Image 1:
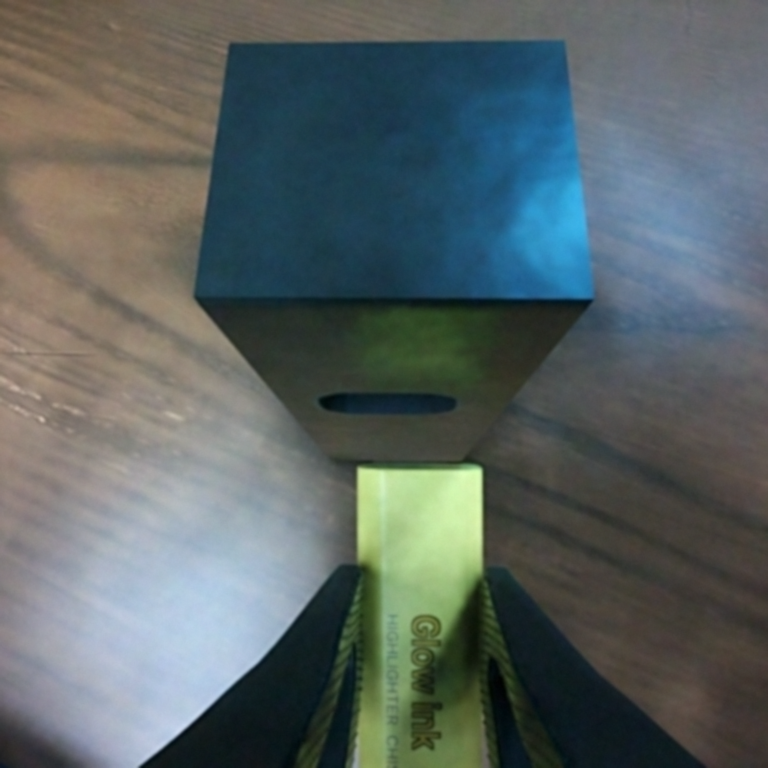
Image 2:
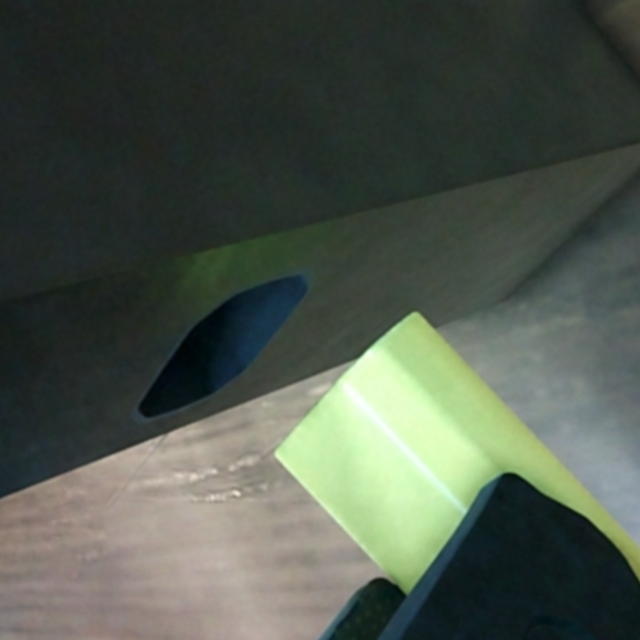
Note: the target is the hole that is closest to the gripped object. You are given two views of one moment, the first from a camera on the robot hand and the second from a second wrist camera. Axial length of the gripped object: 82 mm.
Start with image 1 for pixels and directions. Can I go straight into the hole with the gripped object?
No. Swing the gripped object's tail end 13° toward the camera, pivoting on its leading end. Move the gripped object 6 mm left and 6 mm toward the camera. Then push it straight in.

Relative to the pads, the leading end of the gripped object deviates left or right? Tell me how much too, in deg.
0°

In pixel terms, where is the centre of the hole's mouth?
(387, 404)

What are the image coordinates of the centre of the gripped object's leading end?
(419, 466)

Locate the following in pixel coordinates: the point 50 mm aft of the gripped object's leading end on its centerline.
(419, 732)

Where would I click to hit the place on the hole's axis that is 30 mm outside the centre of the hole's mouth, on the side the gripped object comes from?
(384, 571)

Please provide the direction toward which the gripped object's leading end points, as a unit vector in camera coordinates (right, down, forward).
[0.00, -1.00, 0.07]

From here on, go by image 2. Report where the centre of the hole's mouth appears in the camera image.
(222, 349)

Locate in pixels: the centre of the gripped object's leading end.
(342, 384)

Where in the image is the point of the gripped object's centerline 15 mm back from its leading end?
(439, 487)

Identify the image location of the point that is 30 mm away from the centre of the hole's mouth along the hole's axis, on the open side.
(372, 584)

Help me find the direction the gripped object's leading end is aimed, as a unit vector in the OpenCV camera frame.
[-0.69, -0.72, 0.06]

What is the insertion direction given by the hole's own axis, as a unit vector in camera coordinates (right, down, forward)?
[-0.55, -0.80, 0.22]

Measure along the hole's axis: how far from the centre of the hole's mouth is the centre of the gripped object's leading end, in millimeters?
11 mm

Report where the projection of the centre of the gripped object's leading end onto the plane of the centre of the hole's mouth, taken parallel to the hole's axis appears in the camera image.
(289, 304)

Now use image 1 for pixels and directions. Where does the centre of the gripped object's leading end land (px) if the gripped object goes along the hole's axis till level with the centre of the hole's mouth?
(419, 412)

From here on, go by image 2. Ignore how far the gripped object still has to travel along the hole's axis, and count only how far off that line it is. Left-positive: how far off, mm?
-9 mm

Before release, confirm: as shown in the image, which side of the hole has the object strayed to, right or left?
Right
